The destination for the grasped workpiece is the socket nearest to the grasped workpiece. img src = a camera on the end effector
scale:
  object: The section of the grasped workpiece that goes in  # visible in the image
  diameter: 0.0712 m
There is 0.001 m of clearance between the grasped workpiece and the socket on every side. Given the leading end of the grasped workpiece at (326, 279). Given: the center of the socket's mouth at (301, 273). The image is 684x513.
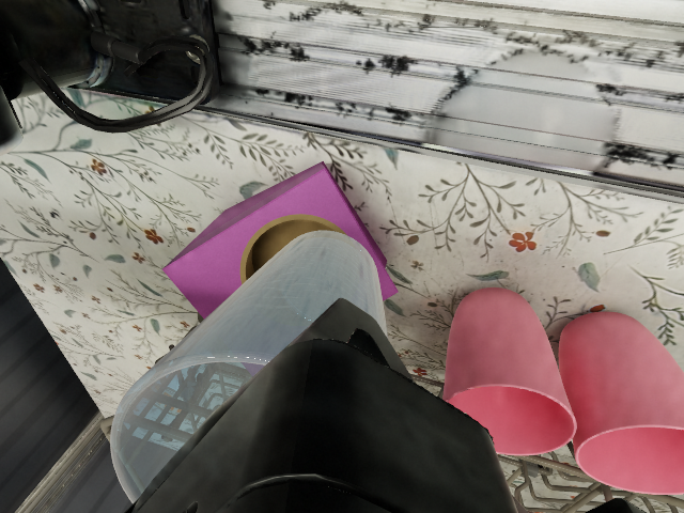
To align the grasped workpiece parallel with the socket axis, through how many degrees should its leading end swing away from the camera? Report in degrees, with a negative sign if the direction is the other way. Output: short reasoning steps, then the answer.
Leading end at (326, 279)
50 mm back along its center line: (312, 319)
If it were straight, that would be at (333, 316)
The difference has a component of 2.2 px away from the camera
At about 1.77 px/mm, that's 2.2 / 1.77 = 1.2 mm
Its tail end leans asin(1.2 / 50) = 1° that way, so its leading end points towards the camera
Final answer: 1
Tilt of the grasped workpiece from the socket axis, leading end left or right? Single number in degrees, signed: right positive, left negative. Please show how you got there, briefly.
Leading end at (326, 279)
50 mm back along its center line: (312, 319)
If it were straight, that would be at (333, 316)
The difference has a component of 21.5 px left
At about 1.98 px/mm, that's 21.5 / 1.98 = 10.9 mm
Its tail end leans asin(10.9 / 50) = 13° that way, so its leading end points right
Final answer: 13
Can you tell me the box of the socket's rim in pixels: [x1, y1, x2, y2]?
[245, 219, 355, 321]
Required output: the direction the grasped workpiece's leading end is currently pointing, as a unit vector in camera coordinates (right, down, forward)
[0.10, -0.34, 0.93]
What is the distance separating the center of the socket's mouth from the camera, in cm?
24.2 cm
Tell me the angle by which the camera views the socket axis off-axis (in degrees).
20°
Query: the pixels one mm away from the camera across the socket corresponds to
1.4
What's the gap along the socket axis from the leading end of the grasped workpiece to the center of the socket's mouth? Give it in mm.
14.9 mm
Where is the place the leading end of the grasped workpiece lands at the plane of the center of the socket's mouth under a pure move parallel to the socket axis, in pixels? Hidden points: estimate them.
(324, 271)
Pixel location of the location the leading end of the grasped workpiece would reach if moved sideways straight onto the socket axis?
(301, 281)
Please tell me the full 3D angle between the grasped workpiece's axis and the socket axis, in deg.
13°
